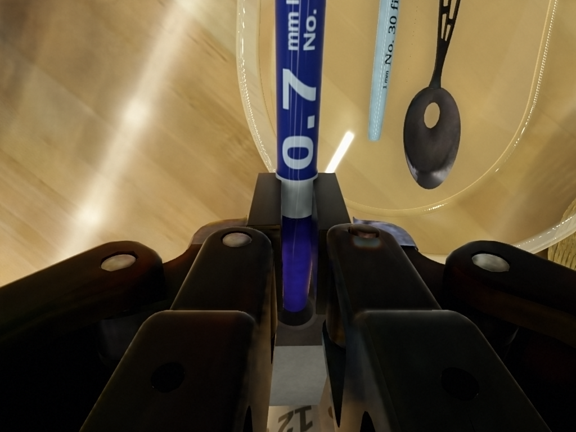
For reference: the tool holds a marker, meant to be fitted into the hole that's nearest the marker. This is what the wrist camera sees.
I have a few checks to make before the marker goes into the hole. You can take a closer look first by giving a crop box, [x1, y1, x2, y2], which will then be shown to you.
[240, 230, 390, 380]
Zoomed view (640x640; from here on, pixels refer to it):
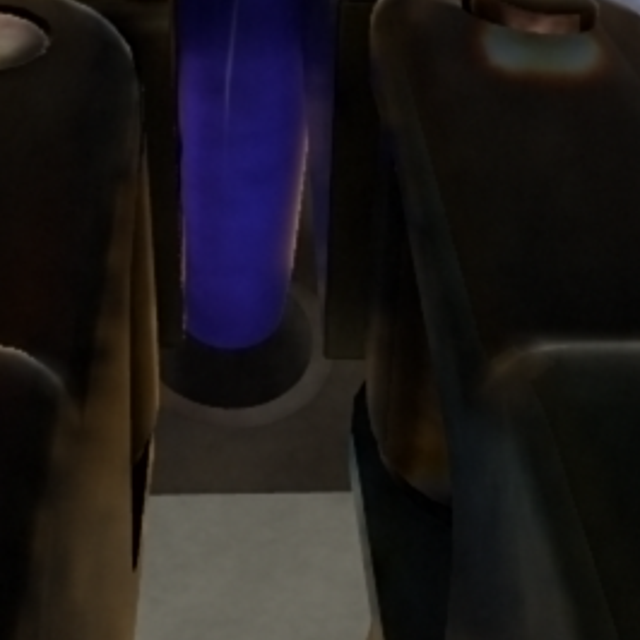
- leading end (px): (230, 305)
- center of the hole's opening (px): (226, 334)
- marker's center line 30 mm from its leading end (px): (236, 49)
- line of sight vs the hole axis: 39 deg
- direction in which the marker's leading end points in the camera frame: [0.00, 0.81, 0.58]
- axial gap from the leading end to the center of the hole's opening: 3.2 mm
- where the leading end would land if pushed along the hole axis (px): (227, 328)
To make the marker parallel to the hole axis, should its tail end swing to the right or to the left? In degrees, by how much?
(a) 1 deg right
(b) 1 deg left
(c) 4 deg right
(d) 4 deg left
c
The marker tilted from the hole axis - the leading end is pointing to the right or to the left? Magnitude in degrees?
right, 4 deg
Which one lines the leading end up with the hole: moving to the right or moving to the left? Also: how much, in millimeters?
left, 0.1 mm
